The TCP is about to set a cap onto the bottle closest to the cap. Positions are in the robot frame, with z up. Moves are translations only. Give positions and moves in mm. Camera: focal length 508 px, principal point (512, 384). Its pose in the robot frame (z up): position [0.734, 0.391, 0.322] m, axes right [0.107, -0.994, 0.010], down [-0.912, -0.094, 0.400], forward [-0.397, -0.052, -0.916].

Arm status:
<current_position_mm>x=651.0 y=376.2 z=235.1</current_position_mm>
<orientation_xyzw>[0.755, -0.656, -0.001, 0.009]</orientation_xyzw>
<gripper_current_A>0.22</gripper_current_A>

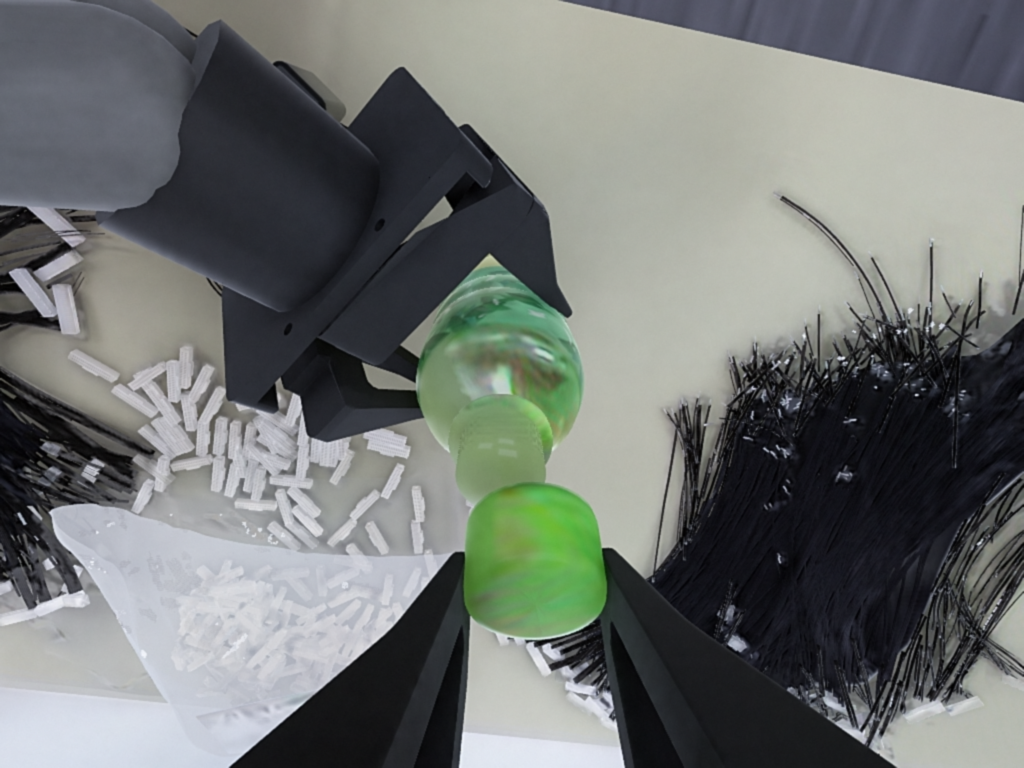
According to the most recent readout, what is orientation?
[0.755, -0.656, -0.001, 0.009]

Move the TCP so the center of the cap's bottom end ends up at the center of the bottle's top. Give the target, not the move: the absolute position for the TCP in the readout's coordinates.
x=650.9 y=383.5 z=215.1

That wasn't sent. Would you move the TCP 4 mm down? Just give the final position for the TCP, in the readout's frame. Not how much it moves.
x=651.0 y=376.2 z=231.1
